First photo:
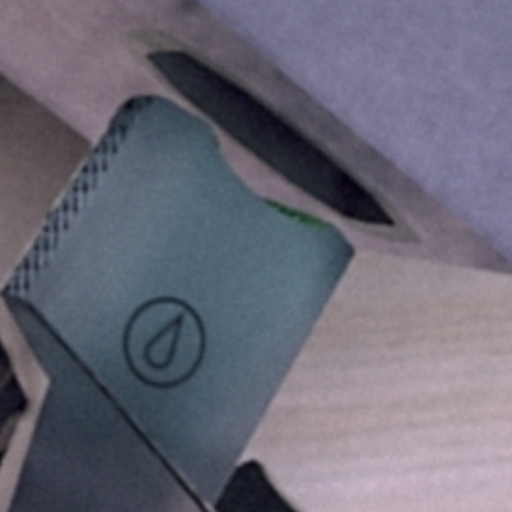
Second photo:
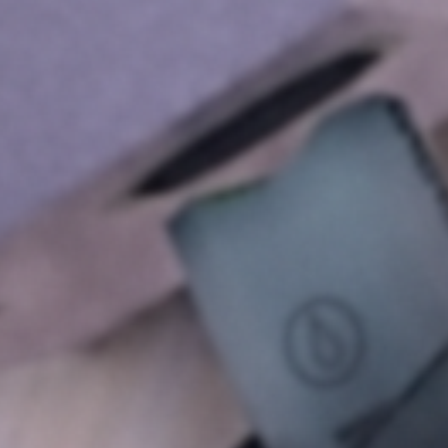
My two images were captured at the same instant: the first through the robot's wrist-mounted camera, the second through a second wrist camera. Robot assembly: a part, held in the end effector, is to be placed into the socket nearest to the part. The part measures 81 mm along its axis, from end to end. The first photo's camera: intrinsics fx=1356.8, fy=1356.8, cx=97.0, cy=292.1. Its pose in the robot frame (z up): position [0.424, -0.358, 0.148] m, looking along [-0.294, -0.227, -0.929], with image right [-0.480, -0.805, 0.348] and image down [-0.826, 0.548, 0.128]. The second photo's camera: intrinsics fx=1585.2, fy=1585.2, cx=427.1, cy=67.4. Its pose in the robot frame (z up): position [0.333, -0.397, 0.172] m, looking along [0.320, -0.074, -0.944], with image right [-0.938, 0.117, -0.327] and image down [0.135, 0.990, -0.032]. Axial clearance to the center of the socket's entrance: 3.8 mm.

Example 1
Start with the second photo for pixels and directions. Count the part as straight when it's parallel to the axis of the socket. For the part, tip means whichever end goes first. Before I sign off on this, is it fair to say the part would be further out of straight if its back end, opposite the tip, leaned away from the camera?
No
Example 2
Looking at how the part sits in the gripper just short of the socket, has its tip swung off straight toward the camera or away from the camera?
Its tip has swung 5° away from the camera.
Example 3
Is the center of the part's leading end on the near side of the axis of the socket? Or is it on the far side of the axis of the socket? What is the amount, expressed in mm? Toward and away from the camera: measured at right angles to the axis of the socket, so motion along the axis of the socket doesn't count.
1.6 mm to the far side
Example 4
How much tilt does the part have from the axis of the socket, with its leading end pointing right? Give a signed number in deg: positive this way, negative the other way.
2
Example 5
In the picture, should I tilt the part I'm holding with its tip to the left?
Yes
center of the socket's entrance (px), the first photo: (271, 141)
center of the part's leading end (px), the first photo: (239, 177)
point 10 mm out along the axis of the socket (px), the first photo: (208, 237)
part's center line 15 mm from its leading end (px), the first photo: (151, 322)
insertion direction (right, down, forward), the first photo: [0.55, -0.83, 0.09]
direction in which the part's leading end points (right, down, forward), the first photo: [0.52, -0.84, 0.18]
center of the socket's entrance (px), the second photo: (255, 126)
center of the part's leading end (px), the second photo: (284, 162)
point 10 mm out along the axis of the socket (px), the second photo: (307, 224)
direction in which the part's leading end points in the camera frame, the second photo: [-0.44, -0.85, 0.28]
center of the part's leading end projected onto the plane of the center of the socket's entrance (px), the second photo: (264, 125)
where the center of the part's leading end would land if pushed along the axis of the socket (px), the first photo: (262, 141)
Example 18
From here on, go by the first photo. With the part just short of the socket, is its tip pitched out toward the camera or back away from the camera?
Back away from the camera
